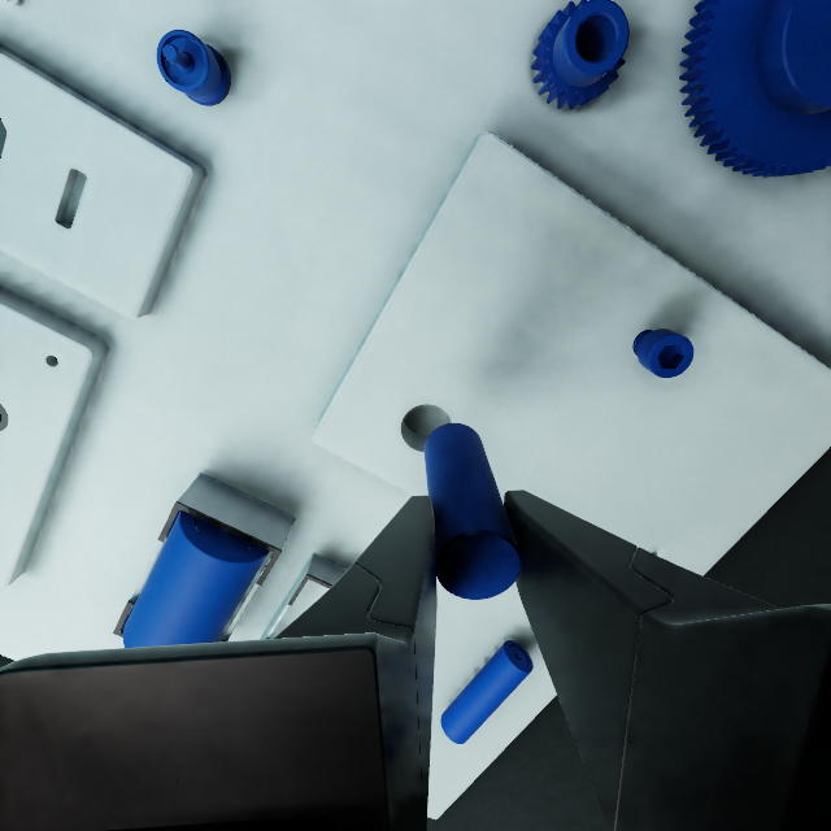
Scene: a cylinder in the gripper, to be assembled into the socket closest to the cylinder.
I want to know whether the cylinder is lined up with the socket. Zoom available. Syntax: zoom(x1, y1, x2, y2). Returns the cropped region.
zoom(300, 310, 610, 620)
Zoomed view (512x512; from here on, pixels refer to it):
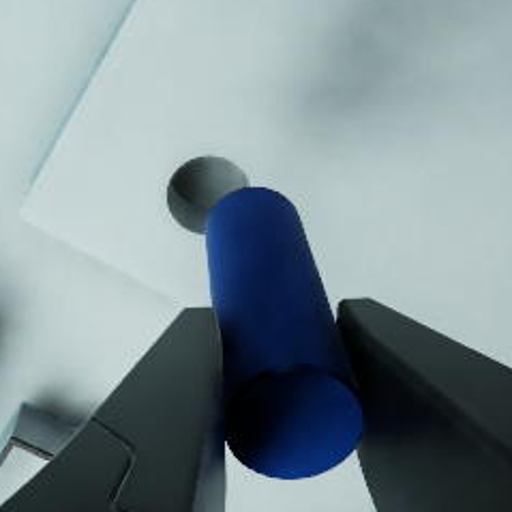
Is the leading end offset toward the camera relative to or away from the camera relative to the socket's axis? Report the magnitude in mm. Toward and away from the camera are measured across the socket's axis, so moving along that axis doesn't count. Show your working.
Leading end at x=252, y=229, socket at x=209, y=196
Gap along the axis ≈ 25.3 mm
Pushed straight in, it lands at x=243, y=173
Its miss has a component of 18.7 px toward the camera
Scale that way ≈ 4.73 px/mm
Offset = 18.7 / 4.73 = 4.0 mm
Final answer: Toward, 4.0 mm
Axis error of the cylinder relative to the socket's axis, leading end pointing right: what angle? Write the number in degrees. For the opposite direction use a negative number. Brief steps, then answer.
Leading end at x=252, y=229
30 mm back along its center line: x=274, y=330
If it were straight, that would be at x=268, y=326
The difference has a component of 5.6 px right
At about 7.53 px/mm, that's 5.6 / 7.53 = 0.7 mm
Its tail end leans asin(0.7 / 30) = 1° that way, so its leading end points left
Final answer: -1
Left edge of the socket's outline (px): x=167, y=200
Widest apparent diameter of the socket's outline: 85 px
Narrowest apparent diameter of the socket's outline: 78 px
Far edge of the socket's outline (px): x=214, y=234
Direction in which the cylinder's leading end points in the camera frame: [-0.03, -0.38, 0.92]
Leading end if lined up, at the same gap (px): x=212, y=255
